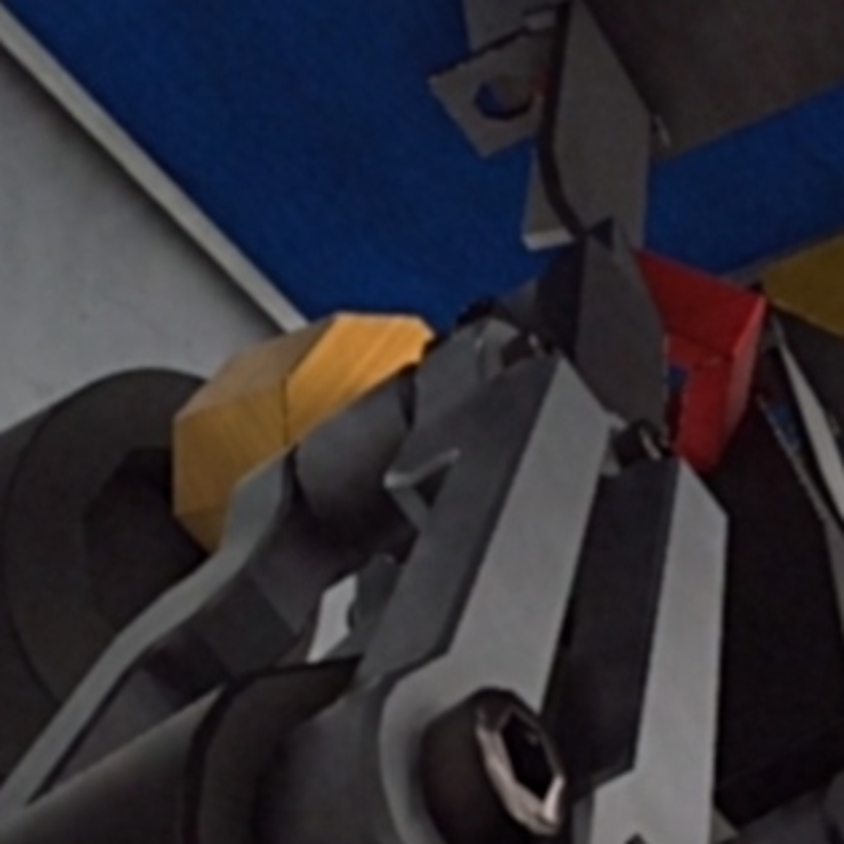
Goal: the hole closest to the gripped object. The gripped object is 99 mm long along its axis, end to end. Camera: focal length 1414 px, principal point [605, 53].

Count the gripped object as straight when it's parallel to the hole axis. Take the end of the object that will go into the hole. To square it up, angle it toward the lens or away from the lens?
Toward the lens
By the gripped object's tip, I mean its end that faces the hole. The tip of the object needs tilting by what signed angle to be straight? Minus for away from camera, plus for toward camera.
+11°
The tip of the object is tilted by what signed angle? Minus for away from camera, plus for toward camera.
-11°
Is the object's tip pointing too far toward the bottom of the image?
No
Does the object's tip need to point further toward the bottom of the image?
Yes
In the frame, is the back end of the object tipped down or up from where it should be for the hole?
down
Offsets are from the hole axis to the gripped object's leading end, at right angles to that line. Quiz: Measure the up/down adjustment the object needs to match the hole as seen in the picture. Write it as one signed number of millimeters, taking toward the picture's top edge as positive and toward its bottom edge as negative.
-6.5 mm
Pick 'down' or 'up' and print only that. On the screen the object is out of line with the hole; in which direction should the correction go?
down
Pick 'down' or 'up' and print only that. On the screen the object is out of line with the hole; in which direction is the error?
up
